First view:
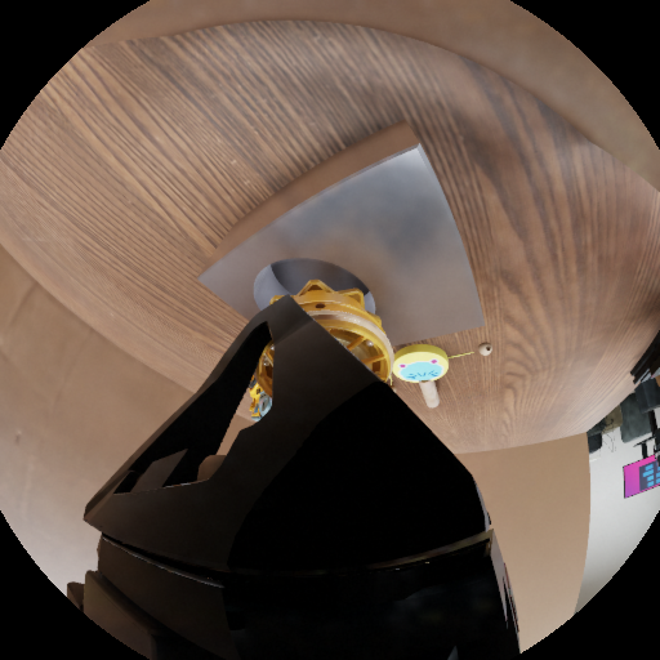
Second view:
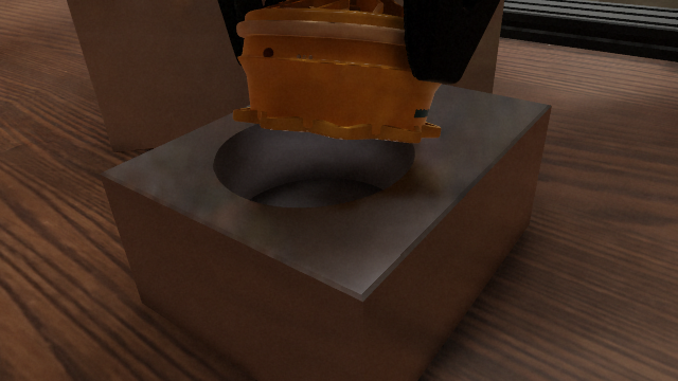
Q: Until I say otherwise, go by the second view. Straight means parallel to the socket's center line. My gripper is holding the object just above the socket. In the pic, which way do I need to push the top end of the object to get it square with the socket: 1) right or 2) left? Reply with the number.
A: 2
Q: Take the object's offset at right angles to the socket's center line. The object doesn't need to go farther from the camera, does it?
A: Yes, it does.
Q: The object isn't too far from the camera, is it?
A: No, it isn't.
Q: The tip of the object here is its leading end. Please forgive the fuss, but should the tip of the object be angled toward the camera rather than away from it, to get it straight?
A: No
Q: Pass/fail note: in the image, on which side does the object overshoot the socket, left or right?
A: Right
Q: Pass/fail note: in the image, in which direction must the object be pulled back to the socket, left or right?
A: Left
